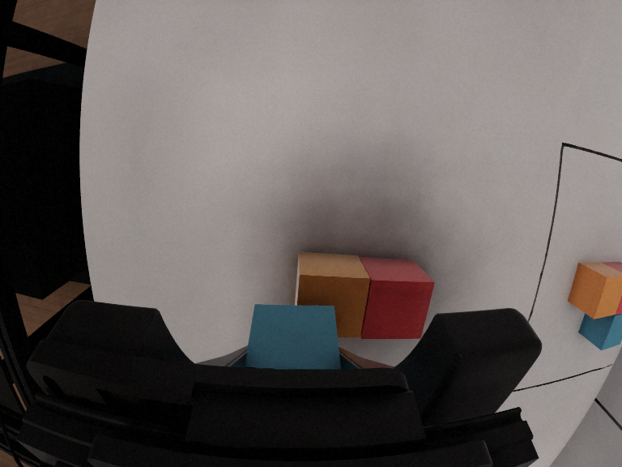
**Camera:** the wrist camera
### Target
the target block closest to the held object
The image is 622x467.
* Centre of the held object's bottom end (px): [294, 332]
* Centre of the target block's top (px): [331, 308]
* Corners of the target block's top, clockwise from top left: [299, 274], [370, 278], [360, 338], [294, 335]
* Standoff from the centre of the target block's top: 15.3 mm
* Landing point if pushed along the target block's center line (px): [294, 317]

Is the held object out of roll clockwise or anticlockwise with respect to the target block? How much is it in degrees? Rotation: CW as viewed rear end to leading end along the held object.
4 deg anticlockwise

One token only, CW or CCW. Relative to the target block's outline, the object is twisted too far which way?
CCW

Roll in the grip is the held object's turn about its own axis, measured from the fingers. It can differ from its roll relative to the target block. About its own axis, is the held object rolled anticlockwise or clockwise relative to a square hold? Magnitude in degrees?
1 deg anticlockwise

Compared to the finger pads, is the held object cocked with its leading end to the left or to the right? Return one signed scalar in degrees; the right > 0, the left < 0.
1

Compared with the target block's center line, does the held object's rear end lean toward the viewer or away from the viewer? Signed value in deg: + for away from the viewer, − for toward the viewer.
14

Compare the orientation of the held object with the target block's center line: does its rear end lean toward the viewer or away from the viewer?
Away

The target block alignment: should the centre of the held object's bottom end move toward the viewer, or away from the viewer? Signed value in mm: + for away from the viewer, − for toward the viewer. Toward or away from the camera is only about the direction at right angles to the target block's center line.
-3.9

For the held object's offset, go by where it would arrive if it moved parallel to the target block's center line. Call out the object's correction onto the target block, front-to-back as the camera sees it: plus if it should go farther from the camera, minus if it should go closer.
-3.9 mm
